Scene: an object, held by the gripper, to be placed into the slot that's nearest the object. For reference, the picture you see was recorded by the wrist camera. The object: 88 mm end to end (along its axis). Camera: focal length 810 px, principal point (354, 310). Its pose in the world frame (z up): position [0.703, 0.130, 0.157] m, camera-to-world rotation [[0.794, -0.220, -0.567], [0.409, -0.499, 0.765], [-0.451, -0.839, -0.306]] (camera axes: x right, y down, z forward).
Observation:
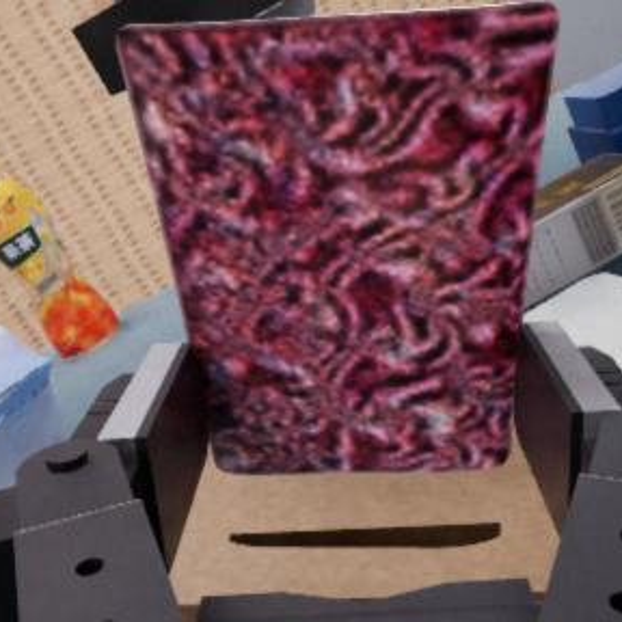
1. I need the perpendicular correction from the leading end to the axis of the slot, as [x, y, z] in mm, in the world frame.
[-3.8, 7.6, 1.8]
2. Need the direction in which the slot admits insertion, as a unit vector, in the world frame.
[-0.44, -0.01, -0.90]
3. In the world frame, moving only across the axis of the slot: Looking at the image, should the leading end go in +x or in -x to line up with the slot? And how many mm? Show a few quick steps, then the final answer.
Move right ≈ -0.4 mm, along [0.80, 0.44, -0.40]
Move away from the camera ≈ 8.7 mm, along [-0.40, 0.90, 0.19]
x: -0.4 × 0.8 + 8.7 × -0.4 = -3.8 mm
Answer: -x, 3.8 mm
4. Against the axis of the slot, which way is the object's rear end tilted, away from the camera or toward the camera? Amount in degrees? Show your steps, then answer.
If it were straight, the object would be seen about 48° from end-on
It's seen about 40° from end-on
Its rear end leans 48 - 40 = 8° toward the camera, so its leading end points away from the camera
Answer: Toward, 8 degrees
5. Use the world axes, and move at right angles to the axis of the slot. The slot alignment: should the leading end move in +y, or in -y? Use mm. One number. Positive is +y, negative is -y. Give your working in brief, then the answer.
Move right ≈ -0.4 mm, along [0.80, 0.44, -0.40]
Move away from the camera ≈ 8.7 mm, along [-0.40, 0.90, 0.19]
y: -0.4 × 0.44 + 8.7 × 0.9 = 7.7 mm
Answer: 7.7
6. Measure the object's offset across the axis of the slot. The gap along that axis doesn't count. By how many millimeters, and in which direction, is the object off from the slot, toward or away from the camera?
8.7 mm toward the camera
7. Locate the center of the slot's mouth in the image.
(365, 539)
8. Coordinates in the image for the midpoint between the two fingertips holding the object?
(358, 389)
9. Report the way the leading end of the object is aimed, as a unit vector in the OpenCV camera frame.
[0.04, 0.77, 0.63]
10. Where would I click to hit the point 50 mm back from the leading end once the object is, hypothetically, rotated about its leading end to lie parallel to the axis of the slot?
(347, 237)
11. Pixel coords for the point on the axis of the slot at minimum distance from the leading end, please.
(358, 441)
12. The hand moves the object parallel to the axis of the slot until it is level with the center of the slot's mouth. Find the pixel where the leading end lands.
(368, 570)
